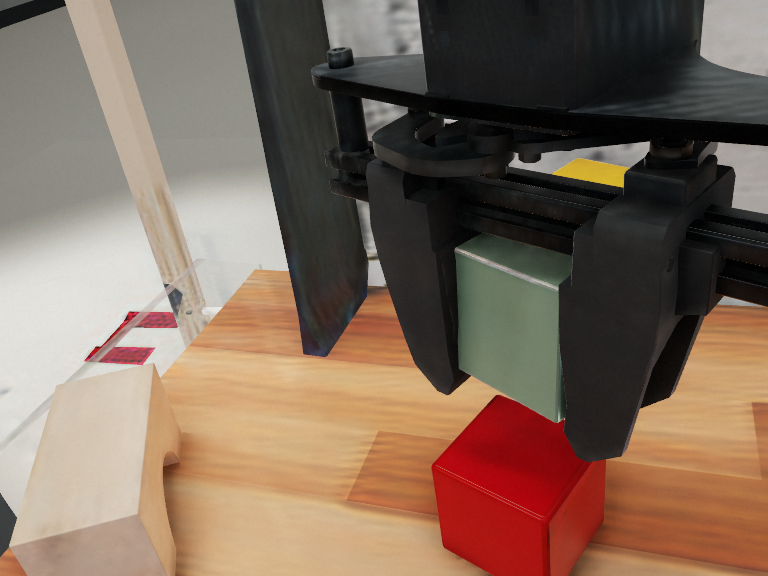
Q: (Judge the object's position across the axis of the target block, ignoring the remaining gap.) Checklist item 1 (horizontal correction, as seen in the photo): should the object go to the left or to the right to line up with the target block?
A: Left
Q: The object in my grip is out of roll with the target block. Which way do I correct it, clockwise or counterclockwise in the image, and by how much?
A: Counterclockwise, by 12°.
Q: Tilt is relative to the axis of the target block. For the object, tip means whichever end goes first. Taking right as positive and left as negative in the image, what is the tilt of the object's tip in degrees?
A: -2°
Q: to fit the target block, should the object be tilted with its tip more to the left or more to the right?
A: right
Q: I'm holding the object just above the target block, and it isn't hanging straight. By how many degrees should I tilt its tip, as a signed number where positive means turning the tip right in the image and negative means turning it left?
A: 2°
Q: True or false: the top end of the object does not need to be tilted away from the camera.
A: True
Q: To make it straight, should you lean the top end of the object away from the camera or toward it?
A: toward
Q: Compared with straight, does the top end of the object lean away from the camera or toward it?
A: away
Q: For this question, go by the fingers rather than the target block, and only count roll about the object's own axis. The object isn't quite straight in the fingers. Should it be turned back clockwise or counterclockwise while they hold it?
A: It should be turned back counterclockwise, 8 degrees.
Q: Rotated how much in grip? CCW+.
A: -8°
